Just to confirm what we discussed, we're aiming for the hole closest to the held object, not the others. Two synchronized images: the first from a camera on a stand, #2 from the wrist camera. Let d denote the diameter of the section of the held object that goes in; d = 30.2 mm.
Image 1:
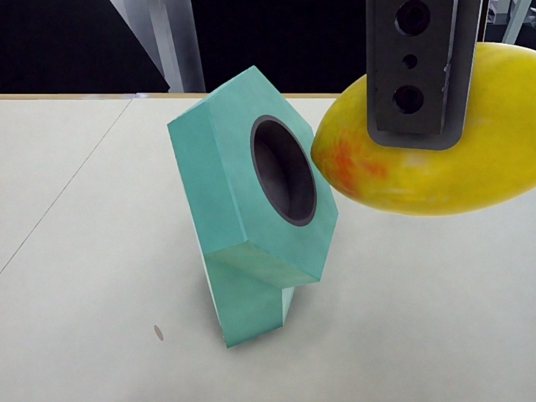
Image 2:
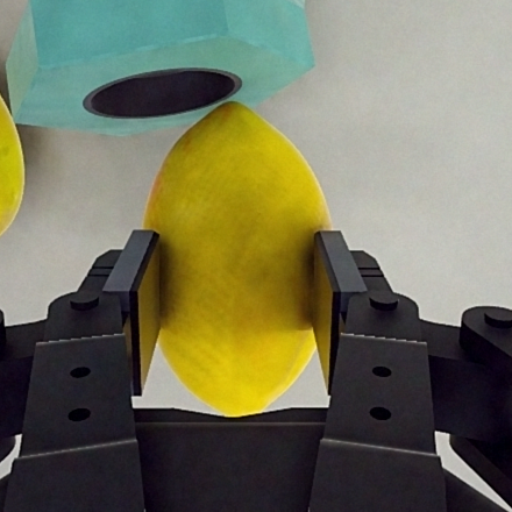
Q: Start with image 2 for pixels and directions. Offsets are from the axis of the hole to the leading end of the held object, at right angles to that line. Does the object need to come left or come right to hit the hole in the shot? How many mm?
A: Left, 16.4 mm
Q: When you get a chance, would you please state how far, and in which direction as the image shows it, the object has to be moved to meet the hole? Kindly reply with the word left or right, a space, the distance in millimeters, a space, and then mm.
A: left 16.4 mm
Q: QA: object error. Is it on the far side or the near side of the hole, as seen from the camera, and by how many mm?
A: Far side, 2.9 mm
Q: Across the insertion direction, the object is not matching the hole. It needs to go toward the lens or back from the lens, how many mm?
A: Toward the lens, 2.9 mm.
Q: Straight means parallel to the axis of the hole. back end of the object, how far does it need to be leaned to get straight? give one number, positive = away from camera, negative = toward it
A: -10°
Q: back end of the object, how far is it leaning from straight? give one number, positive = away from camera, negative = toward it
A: +10°
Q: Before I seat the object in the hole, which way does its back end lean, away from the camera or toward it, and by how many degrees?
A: Away from the camera, by 10 degrees.
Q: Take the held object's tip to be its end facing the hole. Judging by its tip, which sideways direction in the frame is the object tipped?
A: Right
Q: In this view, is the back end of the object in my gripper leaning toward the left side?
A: Yes
